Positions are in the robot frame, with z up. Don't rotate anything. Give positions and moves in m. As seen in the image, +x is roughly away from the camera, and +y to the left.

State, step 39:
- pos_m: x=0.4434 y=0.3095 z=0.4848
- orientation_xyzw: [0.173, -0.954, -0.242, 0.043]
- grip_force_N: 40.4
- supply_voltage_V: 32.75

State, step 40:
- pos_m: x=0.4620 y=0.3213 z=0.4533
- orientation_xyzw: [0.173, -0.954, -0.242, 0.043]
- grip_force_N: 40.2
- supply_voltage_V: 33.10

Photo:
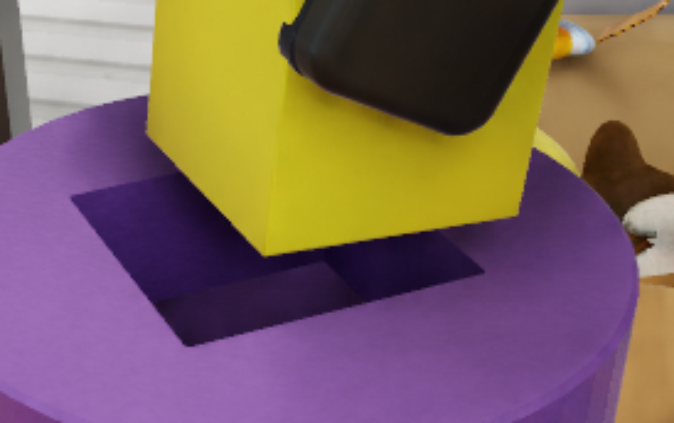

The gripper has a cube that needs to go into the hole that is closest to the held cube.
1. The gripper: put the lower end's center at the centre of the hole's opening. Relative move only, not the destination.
x=-0.0019 y=0.0063 z=-0.0060
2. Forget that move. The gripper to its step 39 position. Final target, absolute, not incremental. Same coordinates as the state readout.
x=0.4434 y=0.3095 z=0.4848
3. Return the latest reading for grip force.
40.2 N
